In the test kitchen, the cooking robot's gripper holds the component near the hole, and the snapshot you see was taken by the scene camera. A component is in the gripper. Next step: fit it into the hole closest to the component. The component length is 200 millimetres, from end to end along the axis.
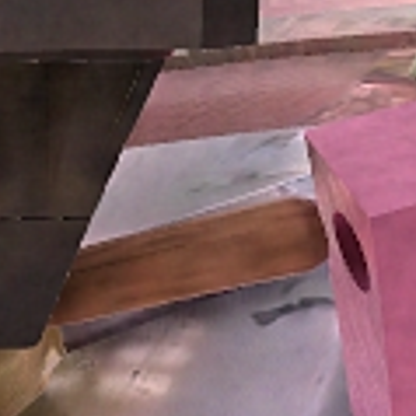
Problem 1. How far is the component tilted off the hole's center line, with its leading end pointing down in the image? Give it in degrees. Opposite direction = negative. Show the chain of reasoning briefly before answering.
Leading end at (322, 228)
50 mm back along its center line: (99, 279)
If it were straight, that would be at (104, 296)
The difference has a component of 17.6 px up in the image
At about 4.58 px/mm, that's 17.6 / 4.58 = 3.8 mm
Its rear end leans asin(3.8 / 50) = 4° that way, so its leading end points down in the image
=> 4
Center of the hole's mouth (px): (350, 251)
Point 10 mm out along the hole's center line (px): (305, 264)
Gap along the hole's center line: 2.5 mm
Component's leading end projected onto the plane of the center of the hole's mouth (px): (332, 225)
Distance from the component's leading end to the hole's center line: 11.8 mm
